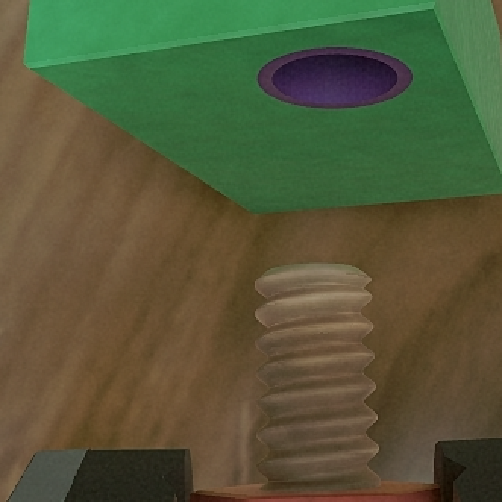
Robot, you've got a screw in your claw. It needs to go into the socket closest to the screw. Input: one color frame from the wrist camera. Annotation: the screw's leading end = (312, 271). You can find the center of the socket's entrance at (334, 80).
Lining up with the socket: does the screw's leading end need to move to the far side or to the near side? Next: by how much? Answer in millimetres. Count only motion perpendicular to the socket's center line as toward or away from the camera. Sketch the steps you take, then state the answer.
Leading end at (312, 271), socket at (334, 80)
Gap along the axis ≈ 23.2 mm
Pushed straight in, it lands at (312, 69)
Its miss has a component of 11.5 px to the near side
Scale that way ≈ 3.51 px/mm
Offset = 11.5 / 3.51 = 3.3 mm
=> Far side, 3.3 mm
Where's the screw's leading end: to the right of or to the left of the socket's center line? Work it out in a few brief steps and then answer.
Leading end at (312, 271), socket at (334, 80)
Gap along the axis ≈ 23.2 mm
Pushed straight in, it lands at (312, 69)
Its miss has a component of 21.8 px left
Scale that way ≈ 8.73 px/mm
Offset = 21.8 / 8.73 = 2.5 mm
=> Left
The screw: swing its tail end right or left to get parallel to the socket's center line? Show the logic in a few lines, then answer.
Leading end at (312, 271)
20 mm back along its center line: (318, 472)
If it were straight, that would be at (312, 472)
The difference has a component of 5.4 px right
At about 10.14 px/mm, that's 5.4 / 10.14 = 0.5 mm
Its tail end leans asin(0.5 / 20) = 1° that way, so its leading end points left
=> Left
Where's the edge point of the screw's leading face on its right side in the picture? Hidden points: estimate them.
(370, 270)
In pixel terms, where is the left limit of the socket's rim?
(271, 80)
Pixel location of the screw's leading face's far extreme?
(313, 281)
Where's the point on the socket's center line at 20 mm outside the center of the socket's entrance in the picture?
(335, 249)
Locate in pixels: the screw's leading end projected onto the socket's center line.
(336, 277)
